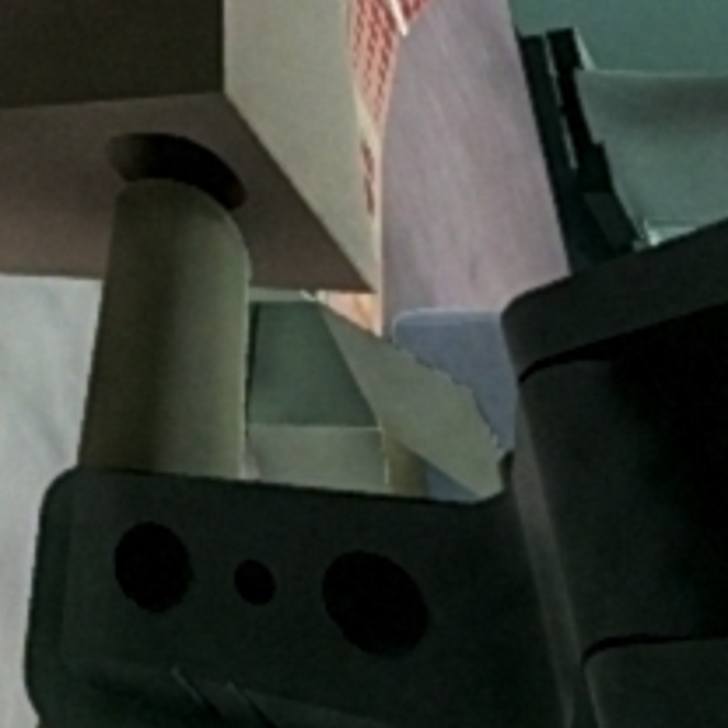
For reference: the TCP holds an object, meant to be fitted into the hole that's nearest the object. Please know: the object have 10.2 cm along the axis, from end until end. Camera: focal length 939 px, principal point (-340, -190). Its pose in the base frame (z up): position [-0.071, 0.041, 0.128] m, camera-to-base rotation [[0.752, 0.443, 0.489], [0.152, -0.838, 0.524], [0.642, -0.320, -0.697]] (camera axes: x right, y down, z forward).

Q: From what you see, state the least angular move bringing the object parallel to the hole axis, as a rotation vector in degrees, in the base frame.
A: [0, 0, 7]
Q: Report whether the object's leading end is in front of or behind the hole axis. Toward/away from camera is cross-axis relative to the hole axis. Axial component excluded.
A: Behind
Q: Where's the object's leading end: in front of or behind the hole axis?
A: Behind
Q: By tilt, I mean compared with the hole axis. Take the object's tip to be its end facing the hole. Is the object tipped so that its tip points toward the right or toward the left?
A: Its tip points toward the right.
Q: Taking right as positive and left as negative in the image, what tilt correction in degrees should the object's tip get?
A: -3.4°
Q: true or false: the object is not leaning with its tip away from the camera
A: false
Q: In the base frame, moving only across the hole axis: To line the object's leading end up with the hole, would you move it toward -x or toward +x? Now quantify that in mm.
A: -x, 8.0 mm
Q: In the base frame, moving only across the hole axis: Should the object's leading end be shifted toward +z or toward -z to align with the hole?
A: +z
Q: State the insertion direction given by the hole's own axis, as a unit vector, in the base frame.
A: [0.30, 0.95, 0.00]
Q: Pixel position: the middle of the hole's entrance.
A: (174, 173)
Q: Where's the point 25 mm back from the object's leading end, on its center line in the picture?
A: (164, 407)
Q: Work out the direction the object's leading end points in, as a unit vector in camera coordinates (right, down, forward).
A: [0.46, -0.58, 0.68]
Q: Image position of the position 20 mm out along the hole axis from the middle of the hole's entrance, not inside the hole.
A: (171, 331)
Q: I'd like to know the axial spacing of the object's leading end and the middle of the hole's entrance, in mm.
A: 1.4 mm
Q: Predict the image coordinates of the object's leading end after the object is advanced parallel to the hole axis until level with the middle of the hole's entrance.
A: (181, 209)
